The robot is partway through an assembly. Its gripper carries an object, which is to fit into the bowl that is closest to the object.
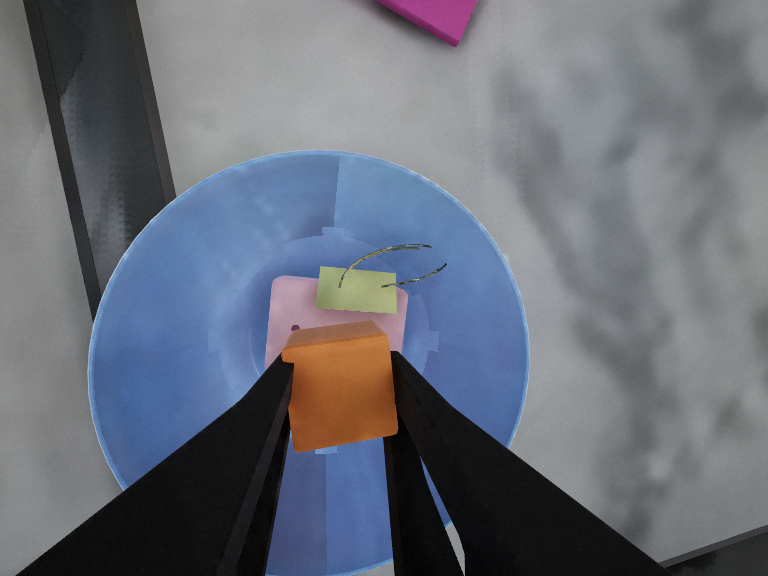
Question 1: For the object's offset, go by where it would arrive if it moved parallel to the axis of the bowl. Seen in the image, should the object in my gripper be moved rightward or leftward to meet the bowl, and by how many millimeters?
Leftward, 1.5 mm
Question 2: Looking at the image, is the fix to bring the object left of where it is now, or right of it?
The fix is to bring it left.
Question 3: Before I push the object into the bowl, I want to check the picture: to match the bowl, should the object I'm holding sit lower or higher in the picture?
lower
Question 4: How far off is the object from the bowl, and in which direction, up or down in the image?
2.1 mm up
